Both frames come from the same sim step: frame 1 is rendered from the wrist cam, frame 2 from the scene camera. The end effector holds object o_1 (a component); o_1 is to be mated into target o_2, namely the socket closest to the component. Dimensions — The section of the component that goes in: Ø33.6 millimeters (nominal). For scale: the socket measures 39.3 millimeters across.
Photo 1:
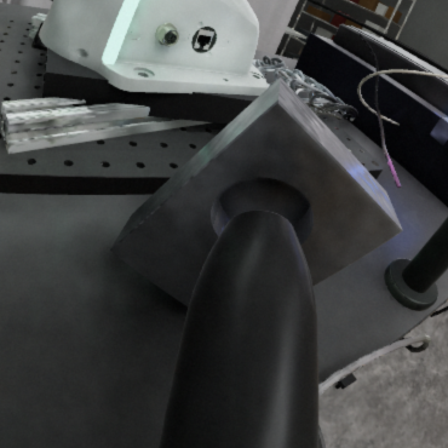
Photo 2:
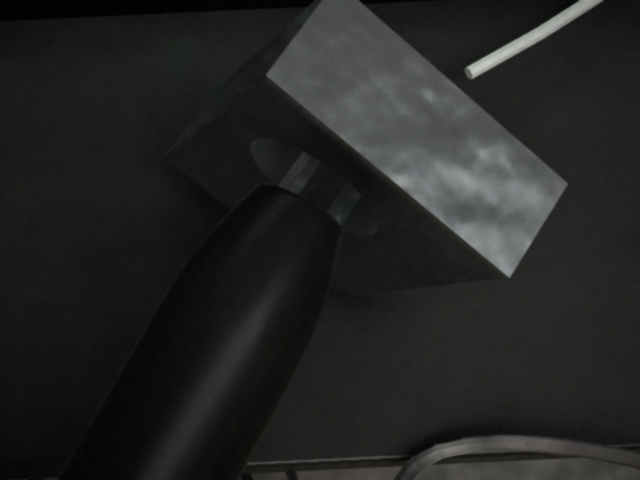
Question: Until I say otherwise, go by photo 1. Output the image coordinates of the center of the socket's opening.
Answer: x=261, y=221
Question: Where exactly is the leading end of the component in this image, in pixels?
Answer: x=260, y=230
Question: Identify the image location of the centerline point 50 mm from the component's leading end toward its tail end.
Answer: x=247, y=360
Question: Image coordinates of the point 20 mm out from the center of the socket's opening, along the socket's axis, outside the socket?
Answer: x=257, y=257
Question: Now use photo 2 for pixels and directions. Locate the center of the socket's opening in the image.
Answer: x=313, y=188
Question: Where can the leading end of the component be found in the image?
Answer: x=302, y=204
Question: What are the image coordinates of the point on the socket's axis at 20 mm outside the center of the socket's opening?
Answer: x=270, y=249
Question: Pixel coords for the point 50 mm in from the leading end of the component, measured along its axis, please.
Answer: x=205, y=375
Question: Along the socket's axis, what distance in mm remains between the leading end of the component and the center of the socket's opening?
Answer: 5 mm
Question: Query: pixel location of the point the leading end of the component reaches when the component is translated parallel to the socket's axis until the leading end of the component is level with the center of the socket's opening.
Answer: x=313, y=188
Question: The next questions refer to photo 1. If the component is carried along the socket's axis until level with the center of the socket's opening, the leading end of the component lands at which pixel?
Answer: x=261, y=221
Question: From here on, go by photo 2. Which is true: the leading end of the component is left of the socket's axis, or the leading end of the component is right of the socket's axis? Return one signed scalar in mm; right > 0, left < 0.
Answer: 0
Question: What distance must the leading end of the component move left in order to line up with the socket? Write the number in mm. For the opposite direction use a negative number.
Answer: 0
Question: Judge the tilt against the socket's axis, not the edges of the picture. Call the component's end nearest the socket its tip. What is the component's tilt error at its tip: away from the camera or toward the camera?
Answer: The tip is off by 8° toward the camera.
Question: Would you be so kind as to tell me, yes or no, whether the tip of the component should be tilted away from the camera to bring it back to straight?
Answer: Yes
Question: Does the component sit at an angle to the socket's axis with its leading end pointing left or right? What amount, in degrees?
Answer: Left, 6°
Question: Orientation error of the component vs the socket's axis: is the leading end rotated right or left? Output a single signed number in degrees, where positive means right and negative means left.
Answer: -6
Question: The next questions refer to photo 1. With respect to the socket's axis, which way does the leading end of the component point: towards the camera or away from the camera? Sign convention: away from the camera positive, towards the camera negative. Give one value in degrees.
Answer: -10
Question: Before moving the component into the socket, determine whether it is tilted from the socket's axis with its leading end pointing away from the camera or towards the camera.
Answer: Towards
